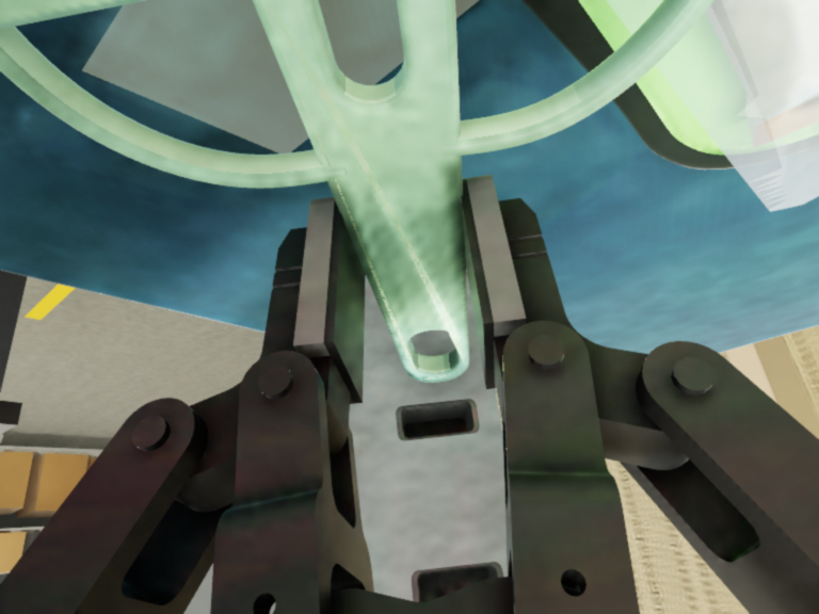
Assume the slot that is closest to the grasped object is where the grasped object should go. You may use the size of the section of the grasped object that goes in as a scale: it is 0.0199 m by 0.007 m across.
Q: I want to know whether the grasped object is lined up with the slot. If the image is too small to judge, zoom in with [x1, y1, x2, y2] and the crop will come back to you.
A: [260, 170, 580, 490]
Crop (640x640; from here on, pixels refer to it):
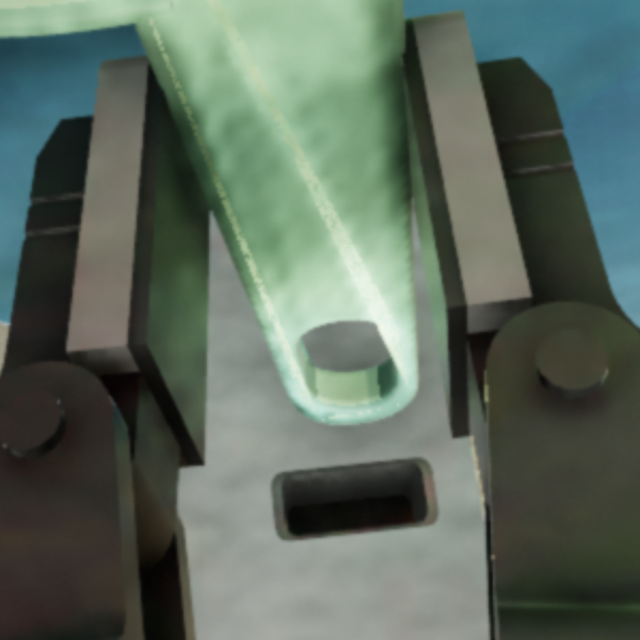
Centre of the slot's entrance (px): (354, 498)
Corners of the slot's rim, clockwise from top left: (280, 476), (420, 461), (430, 521), (286, 537)
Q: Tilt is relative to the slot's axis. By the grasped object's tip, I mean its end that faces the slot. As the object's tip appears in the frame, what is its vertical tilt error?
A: Tip tilted down
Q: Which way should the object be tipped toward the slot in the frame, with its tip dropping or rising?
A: rising
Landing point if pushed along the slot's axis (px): (353, 431)
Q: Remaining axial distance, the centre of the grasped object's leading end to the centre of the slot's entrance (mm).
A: Can't tell exactly when looking along the axis: roughly 9 to 26 mm. A side view would help.
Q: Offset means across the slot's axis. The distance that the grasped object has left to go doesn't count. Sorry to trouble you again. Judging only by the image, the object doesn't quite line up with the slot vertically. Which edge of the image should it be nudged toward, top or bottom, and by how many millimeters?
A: Bottom, 10.8 mm
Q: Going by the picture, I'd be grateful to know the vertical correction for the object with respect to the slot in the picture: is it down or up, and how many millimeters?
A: Down, 10.8 mm
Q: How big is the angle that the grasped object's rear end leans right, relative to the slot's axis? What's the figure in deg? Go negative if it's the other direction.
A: -6
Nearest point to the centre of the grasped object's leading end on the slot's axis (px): (356, 478)
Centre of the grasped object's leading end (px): (355, 407)
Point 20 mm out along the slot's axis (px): (357, 467)
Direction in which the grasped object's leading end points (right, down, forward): [0.13, 0.60, 0.79]
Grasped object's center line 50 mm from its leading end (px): (318, 182)
